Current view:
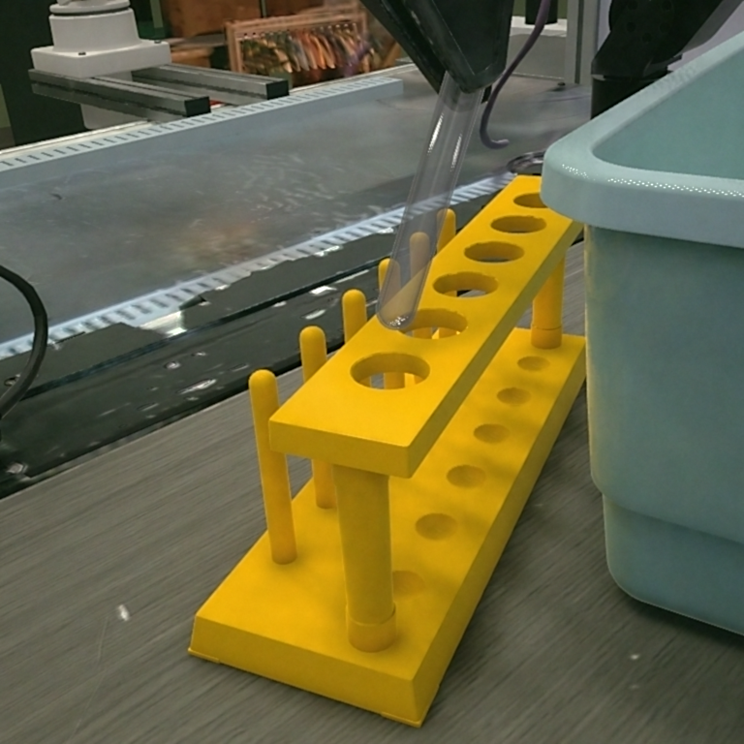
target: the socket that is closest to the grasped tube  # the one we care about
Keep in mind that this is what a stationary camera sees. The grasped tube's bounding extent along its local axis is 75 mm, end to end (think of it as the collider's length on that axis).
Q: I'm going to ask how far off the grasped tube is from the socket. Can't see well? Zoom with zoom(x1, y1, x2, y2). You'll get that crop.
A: zoom(230, 170, 510, 450)
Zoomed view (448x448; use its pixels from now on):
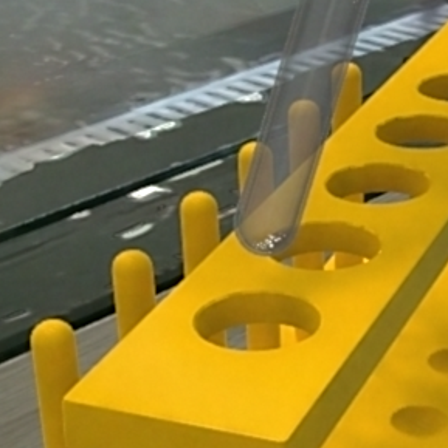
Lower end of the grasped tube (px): (256, 254)
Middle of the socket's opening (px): (257, 319)
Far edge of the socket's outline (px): (256, 290)
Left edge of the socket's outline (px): (194, 322)
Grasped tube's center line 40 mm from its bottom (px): (322, 38)
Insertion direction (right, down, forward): [0.05, 0.88, 0.47]
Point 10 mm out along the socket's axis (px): (255, 266)
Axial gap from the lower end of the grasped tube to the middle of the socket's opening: 7 mm
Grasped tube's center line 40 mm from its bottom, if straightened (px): (245, 32)
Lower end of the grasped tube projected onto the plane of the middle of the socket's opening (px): (258, 292)
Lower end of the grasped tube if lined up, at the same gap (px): (256, 281)
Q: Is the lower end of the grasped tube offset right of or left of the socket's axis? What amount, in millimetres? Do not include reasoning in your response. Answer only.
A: 0 mm
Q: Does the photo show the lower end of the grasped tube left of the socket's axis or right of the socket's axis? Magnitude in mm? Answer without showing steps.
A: 0 mm
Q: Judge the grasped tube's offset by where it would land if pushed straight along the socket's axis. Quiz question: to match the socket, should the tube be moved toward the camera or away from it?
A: Toward it
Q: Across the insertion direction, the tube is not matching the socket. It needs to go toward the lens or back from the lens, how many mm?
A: Toward the lens, 10 mm.
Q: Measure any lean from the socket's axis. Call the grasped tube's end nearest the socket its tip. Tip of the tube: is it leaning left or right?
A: Left.
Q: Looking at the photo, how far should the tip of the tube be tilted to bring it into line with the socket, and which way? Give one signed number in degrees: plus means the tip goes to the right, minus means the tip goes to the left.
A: 20°
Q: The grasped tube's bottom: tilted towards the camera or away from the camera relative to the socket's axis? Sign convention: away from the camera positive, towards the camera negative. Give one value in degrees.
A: -29
